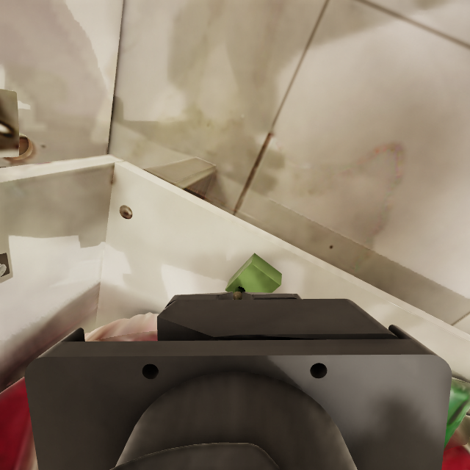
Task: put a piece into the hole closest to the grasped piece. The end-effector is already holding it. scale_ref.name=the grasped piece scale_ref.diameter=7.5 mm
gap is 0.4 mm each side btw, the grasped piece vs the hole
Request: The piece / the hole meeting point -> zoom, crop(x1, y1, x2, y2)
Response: crop(190, 250, 290, 350)
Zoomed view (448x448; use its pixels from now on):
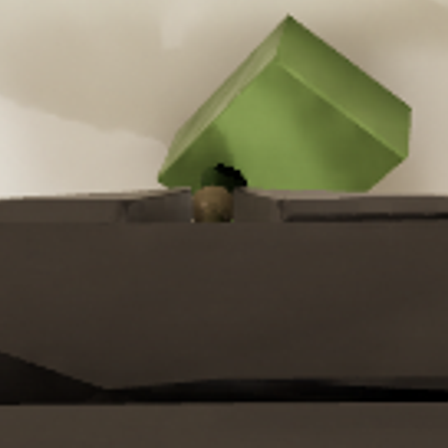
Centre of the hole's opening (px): (223, 184)
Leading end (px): (213, 206)
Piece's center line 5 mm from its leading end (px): (213, 220)
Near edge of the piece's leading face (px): (218, 185)
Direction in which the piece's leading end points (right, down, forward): [0.01, -0.17, 0.99]
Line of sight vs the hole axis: 41°
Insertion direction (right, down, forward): [0.23, -0.40, 0.89]
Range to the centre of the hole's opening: 16.5 cm
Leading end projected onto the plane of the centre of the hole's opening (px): (220, 183)
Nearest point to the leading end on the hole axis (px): (216, 207)
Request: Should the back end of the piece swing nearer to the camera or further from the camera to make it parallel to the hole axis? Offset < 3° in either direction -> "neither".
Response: Further
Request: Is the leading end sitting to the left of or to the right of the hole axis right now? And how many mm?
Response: Left, 0.6 mm
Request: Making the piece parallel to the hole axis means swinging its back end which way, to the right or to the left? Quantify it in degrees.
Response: Left, 8°
